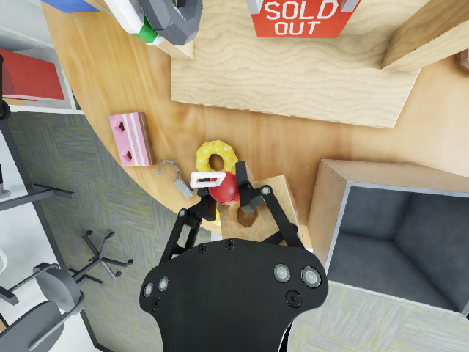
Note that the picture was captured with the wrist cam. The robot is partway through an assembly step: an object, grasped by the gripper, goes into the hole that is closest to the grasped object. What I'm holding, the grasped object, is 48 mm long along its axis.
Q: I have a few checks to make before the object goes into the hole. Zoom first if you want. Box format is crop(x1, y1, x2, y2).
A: crop(190, 150, 290, 250)
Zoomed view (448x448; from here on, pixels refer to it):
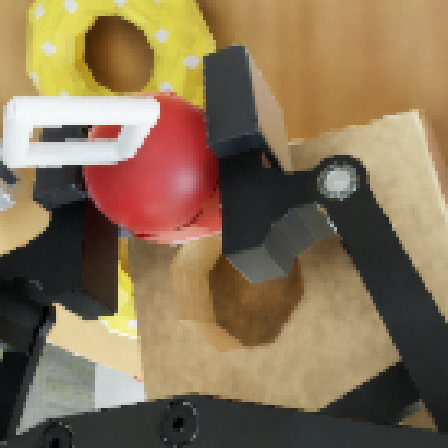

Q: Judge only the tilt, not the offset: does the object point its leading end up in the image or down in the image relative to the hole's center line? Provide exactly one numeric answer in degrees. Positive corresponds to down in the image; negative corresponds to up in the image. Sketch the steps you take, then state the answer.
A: Leading end at [187, 175]
30 mm back along its center line: [98, 141]
If it were straight, that would be at [104, 125]
The difference has a component of 17.4 px down in the image
At about 7.5 px/mm, that's 17.4 / 7.5 = 2.3 mm
Its back end leans asin(2.3 / 30) = 4° that way, so its leading end points up in the image
So: -4

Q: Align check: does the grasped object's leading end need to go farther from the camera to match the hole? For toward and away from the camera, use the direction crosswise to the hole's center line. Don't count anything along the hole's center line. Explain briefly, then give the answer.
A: Leading end at [187, 175], hole at [234, 277]
Gap along the axis ≈ 7.5 mm
Pushed straight in, it lands at [202, 184]
Its miss has a component of 67.5 px farther from the camera
Scale that way ≈ 5.27 px/mm
Offset = 67.5 / 5.27 = 12.8 mm
So: No

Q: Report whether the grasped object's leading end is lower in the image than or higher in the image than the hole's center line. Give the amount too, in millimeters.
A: 12.4 mm higher
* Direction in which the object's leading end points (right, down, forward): [0.38, 0.23, 0.89]
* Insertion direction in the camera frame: [0.36, 0.30, 0.88]
